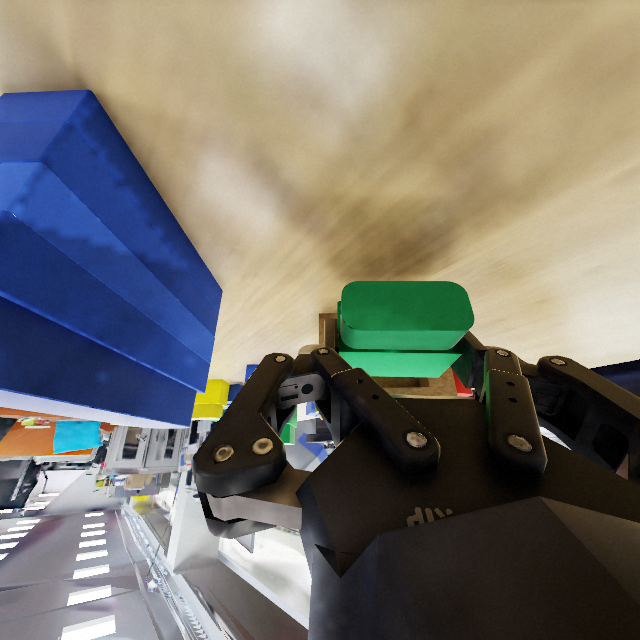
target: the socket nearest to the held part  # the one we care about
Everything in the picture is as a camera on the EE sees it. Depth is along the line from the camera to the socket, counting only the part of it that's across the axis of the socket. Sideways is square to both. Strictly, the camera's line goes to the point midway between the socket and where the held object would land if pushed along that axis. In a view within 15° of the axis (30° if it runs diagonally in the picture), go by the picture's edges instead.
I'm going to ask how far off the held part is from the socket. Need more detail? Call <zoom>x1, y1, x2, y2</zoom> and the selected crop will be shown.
<zoom>260, 270, 460, 470</zoom>
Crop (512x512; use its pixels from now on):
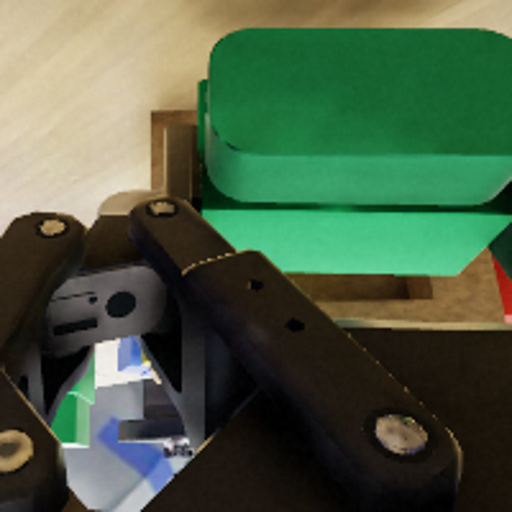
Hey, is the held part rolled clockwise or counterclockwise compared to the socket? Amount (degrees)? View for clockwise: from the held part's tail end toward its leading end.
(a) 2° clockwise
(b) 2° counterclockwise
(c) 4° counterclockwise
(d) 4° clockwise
a
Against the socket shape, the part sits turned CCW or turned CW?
CW
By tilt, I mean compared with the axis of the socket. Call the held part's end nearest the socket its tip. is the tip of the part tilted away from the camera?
no
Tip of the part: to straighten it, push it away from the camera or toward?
Away
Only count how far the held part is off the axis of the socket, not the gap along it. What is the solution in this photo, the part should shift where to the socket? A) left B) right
B
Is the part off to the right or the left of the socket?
It's off to the left.
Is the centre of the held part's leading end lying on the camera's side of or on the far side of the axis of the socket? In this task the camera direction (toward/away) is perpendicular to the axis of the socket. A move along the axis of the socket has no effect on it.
camera's side
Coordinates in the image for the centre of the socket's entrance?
[315, 247]
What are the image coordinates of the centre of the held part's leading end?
[320, 213]
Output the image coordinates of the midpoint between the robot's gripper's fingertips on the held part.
[328, 157]
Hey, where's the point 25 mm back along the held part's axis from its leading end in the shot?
[338, 169]
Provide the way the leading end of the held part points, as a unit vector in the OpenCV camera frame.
[0.04, 0.50, 0.87]
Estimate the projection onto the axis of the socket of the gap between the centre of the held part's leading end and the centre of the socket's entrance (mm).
38.7
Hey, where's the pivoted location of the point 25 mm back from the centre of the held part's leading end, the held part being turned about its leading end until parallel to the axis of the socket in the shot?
[337, 175]
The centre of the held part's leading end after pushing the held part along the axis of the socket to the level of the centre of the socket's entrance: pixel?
[301, 255]
